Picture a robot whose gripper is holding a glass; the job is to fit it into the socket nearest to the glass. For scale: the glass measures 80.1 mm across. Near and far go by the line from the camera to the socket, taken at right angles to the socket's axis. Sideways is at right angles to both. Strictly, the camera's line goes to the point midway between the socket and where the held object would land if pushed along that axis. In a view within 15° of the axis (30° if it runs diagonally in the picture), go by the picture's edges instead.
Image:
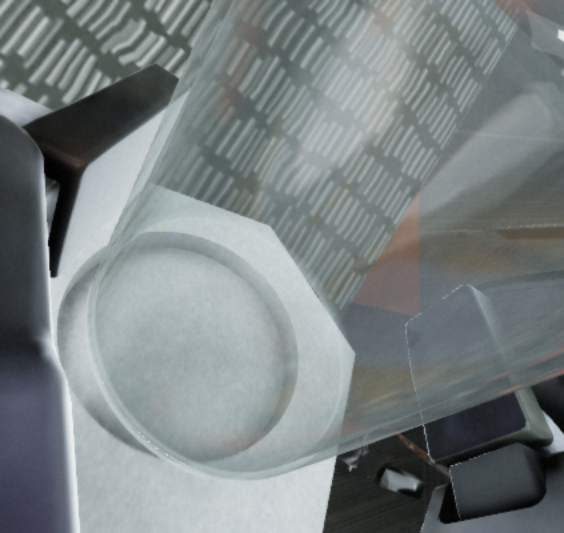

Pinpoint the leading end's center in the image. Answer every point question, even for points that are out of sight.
(238, 324)

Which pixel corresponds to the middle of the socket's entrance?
(199, 325)

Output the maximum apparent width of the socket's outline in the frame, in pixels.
252

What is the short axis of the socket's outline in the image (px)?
219

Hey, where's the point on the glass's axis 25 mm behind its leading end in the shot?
(284, 279)

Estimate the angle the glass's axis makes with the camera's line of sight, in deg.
39

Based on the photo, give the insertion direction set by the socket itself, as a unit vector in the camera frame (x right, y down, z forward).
[-0.54, 0.57, 0.63]

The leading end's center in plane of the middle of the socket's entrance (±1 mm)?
no

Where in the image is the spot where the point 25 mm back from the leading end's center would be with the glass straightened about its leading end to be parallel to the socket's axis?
(284, 278)

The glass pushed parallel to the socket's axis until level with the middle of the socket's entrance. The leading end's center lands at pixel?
(207, 354)

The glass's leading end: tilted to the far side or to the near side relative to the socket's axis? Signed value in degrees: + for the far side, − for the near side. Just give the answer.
1

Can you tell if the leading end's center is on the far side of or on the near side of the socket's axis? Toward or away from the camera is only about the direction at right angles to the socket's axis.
near side

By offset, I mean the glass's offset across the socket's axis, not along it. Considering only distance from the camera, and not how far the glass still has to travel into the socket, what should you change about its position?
Move it farther from the camera
